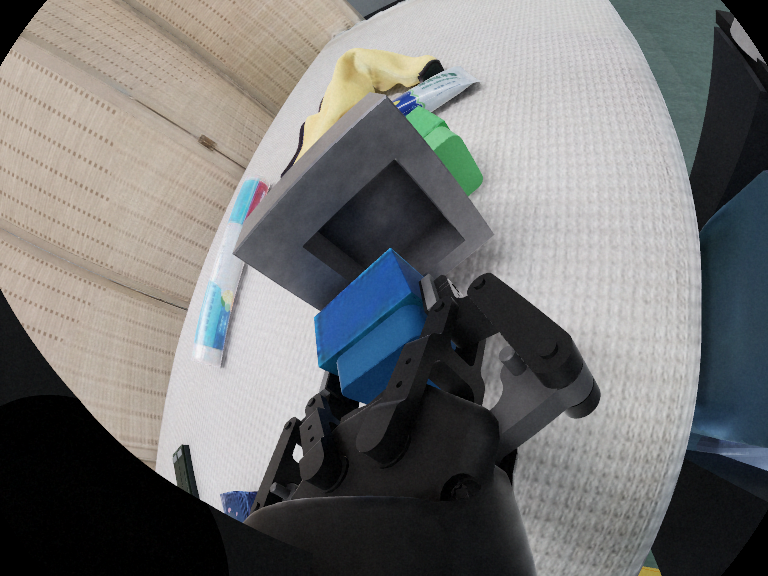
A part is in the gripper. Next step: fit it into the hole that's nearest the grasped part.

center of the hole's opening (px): [389, 242]
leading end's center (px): [386, 309]
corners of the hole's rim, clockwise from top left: [302, 246], [395, 157], [465, 240], [383, 307]
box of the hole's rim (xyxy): [302, 157, 465, 307]
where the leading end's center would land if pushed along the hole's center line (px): [384, 305]
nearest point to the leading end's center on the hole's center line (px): [390, 245]
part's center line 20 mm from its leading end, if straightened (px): [394, 332]

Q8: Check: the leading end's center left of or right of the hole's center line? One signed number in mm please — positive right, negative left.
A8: -16

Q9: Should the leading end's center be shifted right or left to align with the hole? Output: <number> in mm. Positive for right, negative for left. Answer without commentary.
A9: 16

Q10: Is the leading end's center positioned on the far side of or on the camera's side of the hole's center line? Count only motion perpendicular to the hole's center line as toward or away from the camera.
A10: far side

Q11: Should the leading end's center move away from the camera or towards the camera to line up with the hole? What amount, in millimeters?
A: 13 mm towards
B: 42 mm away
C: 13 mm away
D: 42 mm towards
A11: D

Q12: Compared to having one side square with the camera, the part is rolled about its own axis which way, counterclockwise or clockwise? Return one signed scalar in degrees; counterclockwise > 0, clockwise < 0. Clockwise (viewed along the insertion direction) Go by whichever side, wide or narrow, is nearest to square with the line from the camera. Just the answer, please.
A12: 28

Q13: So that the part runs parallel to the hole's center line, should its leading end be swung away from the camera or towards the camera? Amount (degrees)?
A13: 0°

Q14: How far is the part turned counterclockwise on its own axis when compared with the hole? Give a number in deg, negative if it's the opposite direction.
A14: 1
